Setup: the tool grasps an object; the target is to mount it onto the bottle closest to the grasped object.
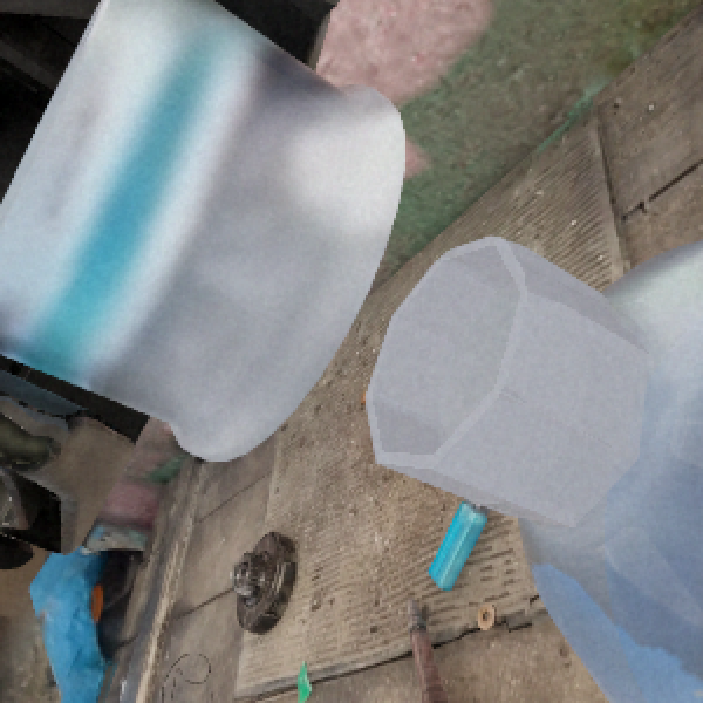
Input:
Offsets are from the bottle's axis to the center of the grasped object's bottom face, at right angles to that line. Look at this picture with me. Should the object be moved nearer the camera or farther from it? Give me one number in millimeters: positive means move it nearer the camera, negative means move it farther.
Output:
-8 mm
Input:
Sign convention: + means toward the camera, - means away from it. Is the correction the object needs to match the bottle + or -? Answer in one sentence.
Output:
The correction is -.
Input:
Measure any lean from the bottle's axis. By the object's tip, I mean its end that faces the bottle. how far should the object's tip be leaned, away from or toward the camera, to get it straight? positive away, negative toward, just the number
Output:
-4°
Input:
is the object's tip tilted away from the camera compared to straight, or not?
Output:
yes
